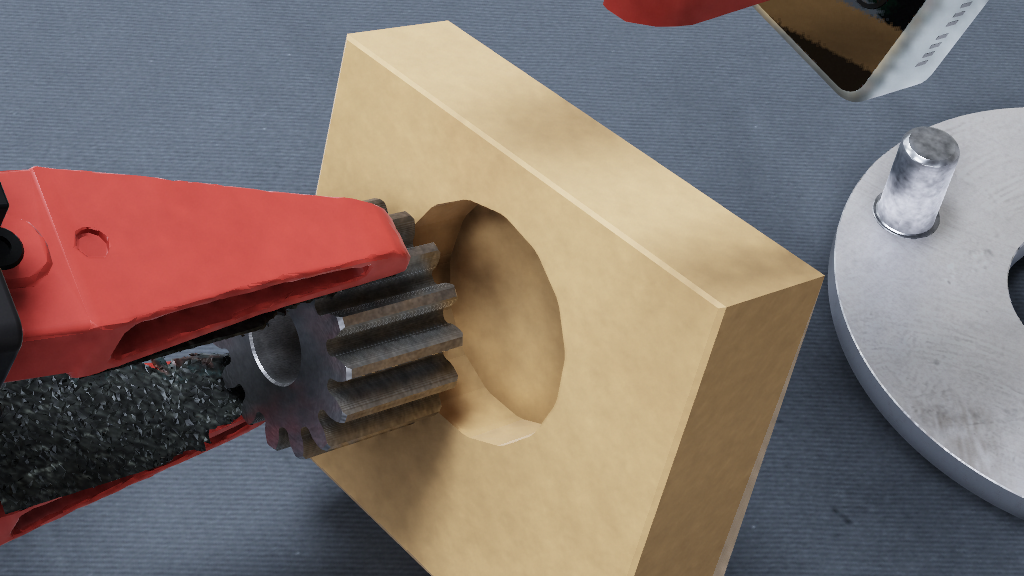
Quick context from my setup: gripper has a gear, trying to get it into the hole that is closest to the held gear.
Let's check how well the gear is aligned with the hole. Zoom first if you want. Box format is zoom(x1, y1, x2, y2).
zoom(180, 40, 670, 530)
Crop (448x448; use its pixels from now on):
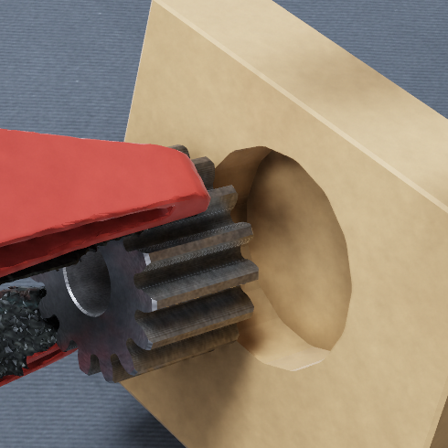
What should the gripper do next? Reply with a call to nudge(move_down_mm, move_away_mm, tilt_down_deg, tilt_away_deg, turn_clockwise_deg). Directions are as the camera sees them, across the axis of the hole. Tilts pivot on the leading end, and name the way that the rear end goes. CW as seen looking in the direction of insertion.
nudge(6.3, -19.7, 0, -1, 0)
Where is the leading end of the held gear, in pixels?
(191, 247)
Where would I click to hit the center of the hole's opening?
(270, 259)
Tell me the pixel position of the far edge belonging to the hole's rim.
(202, 277)
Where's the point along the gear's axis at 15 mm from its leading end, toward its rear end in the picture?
(131, 264)
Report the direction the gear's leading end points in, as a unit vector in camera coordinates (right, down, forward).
[0.74, -0.20, 0.64]
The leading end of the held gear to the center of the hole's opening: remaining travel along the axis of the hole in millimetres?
2.4 mm
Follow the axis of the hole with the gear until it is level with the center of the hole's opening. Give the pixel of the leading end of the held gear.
(200, 245)
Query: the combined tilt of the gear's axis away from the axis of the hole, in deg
1
